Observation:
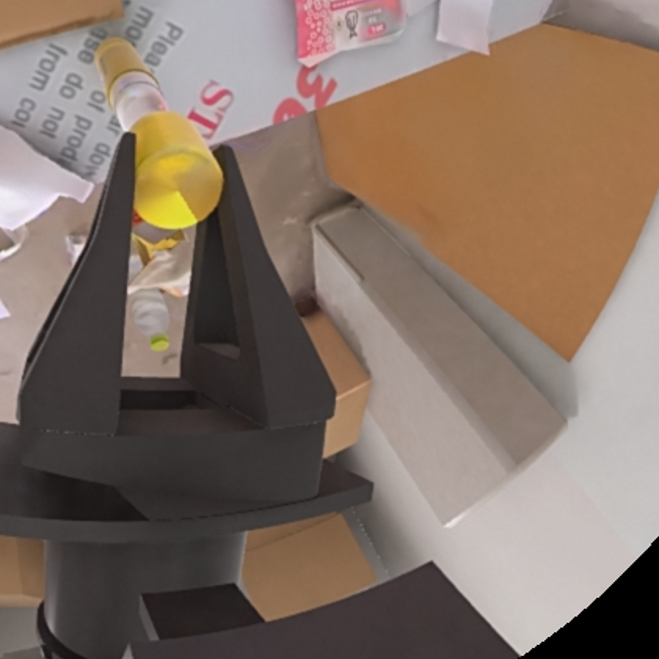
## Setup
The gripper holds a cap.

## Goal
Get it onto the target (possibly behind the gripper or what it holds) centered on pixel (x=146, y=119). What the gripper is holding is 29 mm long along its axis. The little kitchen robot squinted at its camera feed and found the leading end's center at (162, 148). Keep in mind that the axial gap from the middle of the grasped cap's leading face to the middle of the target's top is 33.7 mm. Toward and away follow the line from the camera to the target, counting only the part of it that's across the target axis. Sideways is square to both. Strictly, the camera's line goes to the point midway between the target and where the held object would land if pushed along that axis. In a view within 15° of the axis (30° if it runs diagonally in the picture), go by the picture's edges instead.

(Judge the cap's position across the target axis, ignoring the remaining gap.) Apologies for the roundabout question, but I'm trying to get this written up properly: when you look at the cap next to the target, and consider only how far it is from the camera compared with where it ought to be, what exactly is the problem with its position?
It's too close to the camera
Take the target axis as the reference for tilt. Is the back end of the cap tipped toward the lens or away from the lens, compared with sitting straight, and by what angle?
Toward the lens, 4°
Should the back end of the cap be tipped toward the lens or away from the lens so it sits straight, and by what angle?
Away from the lens, 4°
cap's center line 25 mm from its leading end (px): (175, 184)
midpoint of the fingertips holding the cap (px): (173, 144)
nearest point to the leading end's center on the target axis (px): (165, 157)
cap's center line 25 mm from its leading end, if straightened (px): (182, 187)
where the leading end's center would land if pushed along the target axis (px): (143, 110)
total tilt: 5°
